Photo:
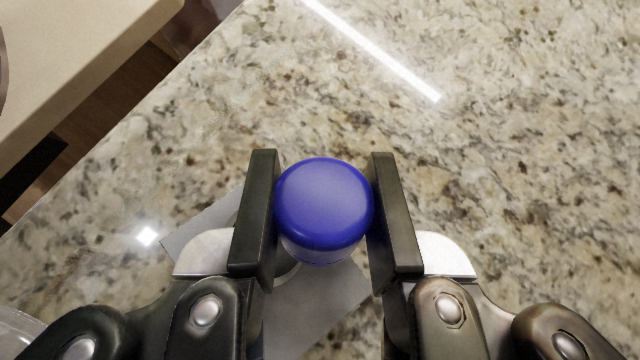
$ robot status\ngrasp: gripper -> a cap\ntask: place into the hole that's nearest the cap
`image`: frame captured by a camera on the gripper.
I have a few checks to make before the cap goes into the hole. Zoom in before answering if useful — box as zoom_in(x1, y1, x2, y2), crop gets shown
zoom_in(200, 40, 520, 360)
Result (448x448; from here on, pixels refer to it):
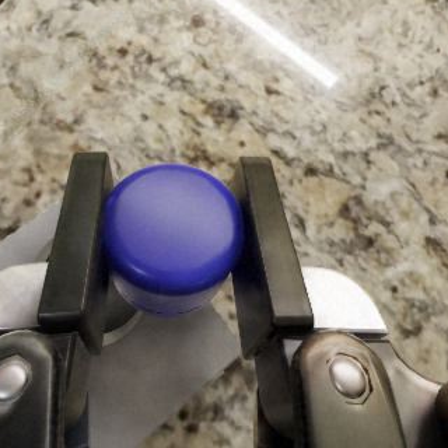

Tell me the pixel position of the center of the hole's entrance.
(89, 284)

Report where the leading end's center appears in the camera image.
(168, 257)

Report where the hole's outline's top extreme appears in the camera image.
(91, 224)

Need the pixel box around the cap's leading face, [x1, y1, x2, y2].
[109, 207, 226, 317]

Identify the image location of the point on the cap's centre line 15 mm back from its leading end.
(171, 231)

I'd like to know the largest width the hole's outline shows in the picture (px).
126

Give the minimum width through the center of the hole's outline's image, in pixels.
120

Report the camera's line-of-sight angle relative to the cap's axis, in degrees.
22

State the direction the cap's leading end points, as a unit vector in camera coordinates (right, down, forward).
[-0.05, 0.54, 0.84]

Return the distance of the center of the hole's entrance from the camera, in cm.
9.4 cm

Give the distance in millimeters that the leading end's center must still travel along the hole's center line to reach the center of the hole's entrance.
Unclear from nearly end-on: roughly 3 to 14 mm. A look from the side would settle it.

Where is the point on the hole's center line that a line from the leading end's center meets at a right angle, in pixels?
(85, 288)

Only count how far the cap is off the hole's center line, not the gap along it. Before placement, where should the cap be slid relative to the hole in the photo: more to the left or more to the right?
It should be slid more to the left.

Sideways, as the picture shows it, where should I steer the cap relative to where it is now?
Further left

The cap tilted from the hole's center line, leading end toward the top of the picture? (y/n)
no

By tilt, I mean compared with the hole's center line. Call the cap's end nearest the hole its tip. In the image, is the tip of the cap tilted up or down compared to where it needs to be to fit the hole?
down

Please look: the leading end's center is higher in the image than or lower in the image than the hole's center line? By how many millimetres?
7.6 mm higher
